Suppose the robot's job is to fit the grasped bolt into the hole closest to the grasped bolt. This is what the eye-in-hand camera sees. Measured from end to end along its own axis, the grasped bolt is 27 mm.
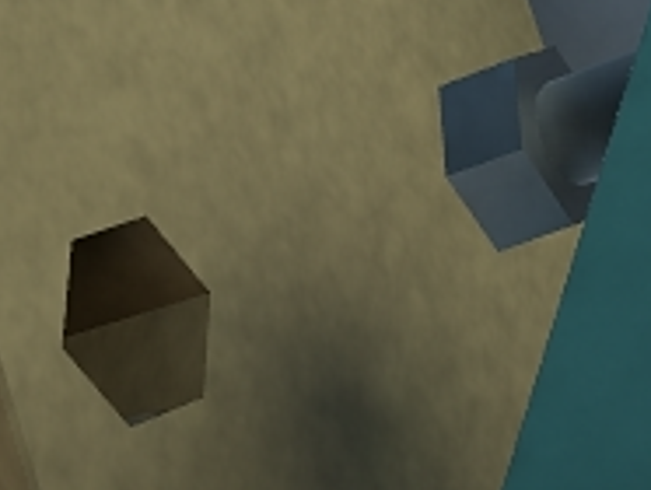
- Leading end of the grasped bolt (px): [489, 161]
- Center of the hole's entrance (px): [138, 319]
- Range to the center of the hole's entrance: 17.3 cm
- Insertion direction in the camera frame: [-0.72, 0.33, 0.61]
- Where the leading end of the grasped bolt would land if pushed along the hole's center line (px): [164, 265]
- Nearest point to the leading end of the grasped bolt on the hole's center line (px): [467, 218]

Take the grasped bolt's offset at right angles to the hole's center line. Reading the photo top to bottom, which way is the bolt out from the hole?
Toward the top

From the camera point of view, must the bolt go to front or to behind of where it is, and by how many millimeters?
To front, 3.4 mm

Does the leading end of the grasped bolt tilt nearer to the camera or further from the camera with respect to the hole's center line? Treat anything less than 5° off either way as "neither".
Nearer
